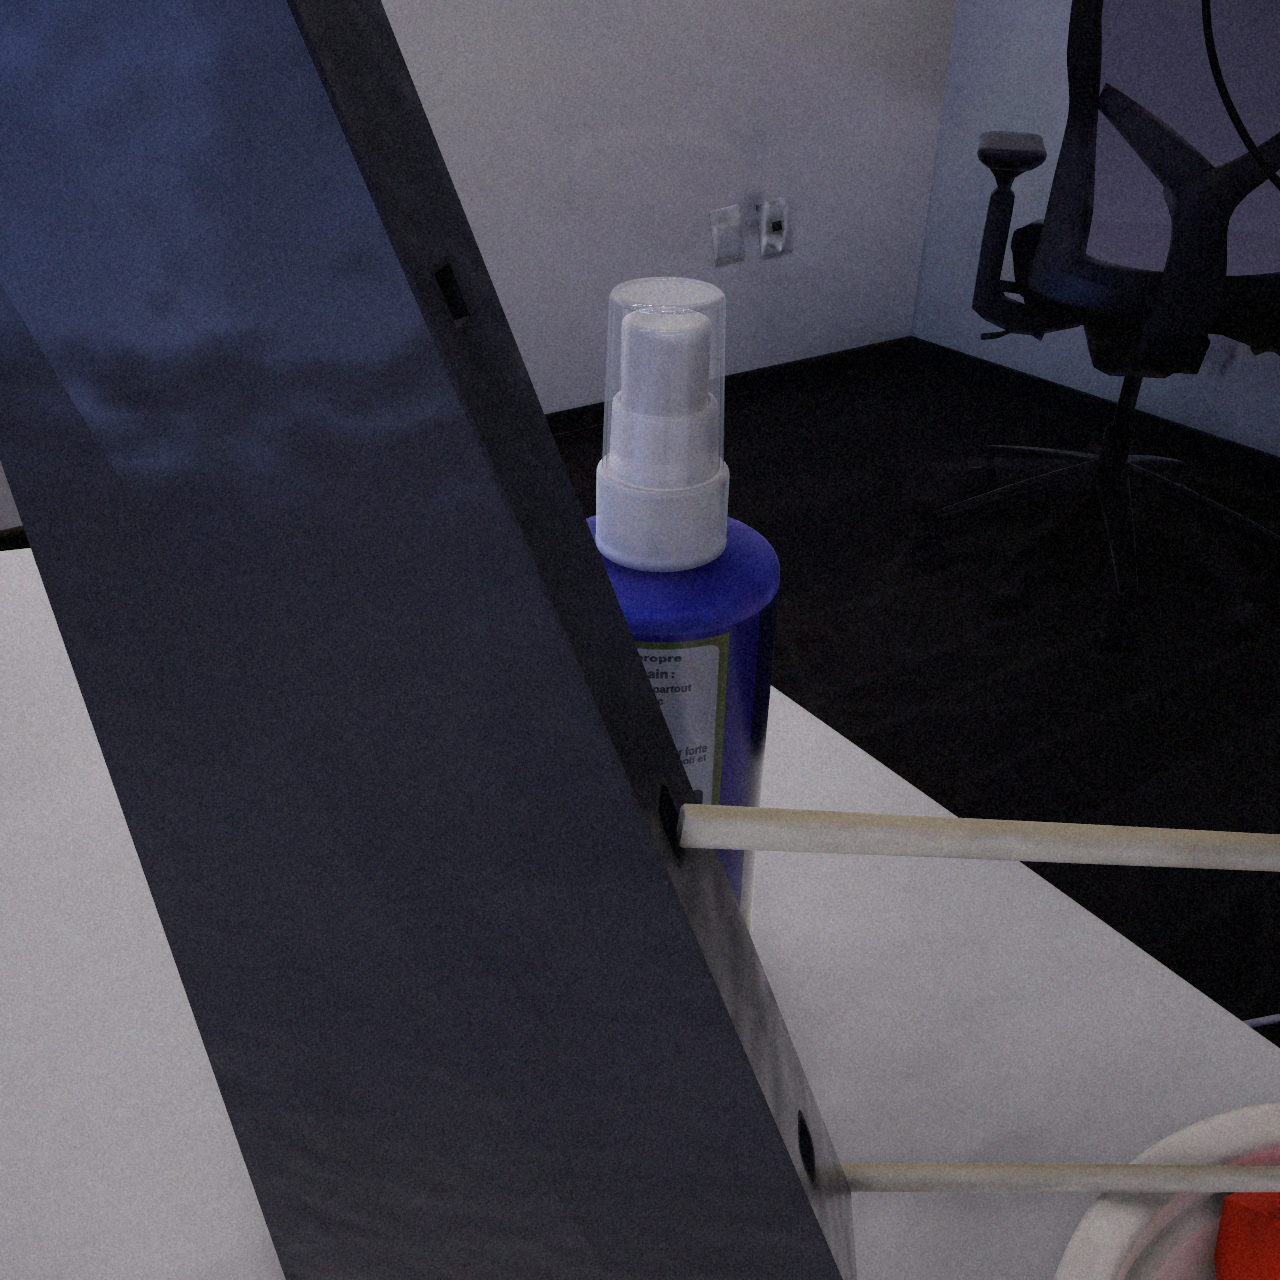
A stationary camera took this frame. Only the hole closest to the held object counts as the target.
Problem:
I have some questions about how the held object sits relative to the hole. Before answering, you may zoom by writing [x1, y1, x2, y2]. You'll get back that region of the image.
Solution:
[620, 660, 860, 900]
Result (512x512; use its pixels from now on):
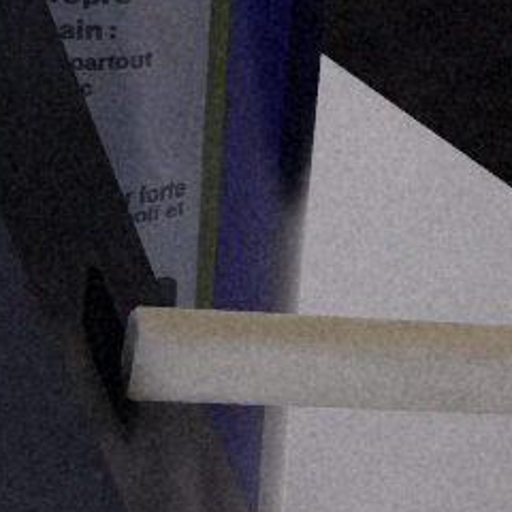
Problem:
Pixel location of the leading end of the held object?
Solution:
(128, 352)
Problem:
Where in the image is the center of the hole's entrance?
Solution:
(108, 343)
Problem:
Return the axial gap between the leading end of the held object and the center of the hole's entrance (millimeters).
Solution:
2 mm
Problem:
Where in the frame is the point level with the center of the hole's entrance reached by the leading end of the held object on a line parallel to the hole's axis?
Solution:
(100, 358)
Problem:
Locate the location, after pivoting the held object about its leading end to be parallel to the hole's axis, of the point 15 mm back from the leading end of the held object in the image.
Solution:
(367, 305)
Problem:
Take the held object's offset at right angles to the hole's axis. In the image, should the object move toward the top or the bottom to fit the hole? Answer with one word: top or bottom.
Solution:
top
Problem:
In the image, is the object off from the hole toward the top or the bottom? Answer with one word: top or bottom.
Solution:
bottom
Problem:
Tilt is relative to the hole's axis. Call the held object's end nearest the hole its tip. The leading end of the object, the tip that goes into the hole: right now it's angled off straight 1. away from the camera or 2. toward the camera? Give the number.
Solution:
2
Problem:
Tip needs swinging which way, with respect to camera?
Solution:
Away from the camera.
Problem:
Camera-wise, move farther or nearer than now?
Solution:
Farther
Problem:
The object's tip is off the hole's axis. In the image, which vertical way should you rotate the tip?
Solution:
Down
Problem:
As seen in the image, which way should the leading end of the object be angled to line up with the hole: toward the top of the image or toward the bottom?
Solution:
bottom
